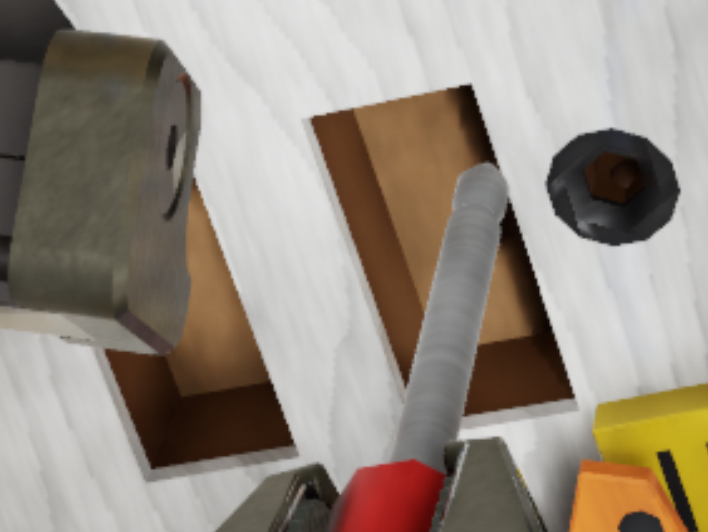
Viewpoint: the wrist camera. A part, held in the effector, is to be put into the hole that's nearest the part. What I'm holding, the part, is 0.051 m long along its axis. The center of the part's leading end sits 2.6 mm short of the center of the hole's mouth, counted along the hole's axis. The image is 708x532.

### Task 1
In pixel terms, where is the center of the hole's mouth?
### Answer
[612, 187]
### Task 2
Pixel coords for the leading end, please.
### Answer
[487, 170]
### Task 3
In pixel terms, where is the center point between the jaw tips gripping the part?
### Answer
[395, 474]
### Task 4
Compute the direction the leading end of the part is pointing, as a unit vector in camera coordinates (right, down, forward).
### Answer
[0.18, -0.46, 0.87]
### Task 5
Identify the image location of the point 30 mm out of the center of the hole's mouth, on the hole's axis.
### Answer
[573, 408]
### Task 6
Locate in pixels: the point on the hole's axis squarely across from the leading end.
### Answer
[609, 204]
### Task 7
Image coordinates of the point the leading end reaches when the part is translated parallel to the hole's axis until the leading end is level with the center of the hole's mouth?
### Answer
[491, 153]
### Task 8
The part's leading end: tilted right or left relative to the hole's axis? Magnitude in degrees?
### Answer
left, 1 degree
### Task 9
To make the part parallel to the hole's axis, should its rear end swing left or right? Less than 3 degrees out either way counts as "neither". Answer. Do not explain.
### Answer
neither
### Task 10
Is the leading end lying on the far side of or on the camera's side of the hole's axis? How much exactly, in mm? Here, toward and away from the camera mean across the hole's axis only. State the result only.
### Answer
camera's side, 0.5 mm
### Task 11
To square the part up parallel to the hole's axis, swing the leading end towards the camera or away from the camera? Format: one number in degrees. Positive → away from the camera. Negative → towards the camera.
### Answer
4
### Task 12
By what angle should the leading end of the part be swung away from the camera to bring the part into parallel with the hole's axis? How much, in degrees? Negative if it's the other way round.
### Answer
4
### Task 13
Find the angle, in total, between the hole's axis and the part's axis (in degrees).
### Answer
4 degrees
